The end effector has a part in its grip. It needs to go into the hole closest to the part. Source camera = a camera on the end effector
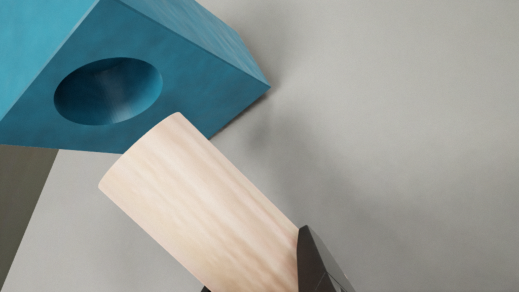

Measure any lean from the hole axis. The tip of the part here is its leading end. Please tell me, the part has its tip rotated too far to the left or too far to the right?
Too far to the left.

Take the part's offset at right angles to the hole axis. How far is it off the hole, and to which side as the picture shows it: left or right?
2.3 mm to the right

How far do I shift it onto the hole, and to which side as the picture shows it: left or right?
2.3 mm to the left

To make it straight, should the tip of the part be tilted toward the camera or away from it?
The tip should be tilted 19° away from the camera.

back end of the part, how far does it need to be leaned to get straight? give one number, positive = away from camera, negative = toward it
-19°
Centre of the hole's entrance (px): (112,94)
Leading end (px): (141,148)
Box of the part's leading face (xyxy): [97, 111, 179, 187]
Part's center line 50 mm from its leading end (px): (227,231)
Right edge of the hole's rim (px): (162,79)
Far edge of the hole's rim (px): (123,120)
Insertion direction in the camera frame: [-0.46, -0.82, 0.33]
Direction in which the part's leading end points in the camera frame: [-0.70, -0.70, -0.10]
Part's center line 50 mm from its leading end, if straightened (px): (188,263)
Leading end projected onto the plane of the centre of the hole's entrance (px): (117,92)
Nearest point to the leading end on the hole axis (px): (135,151)
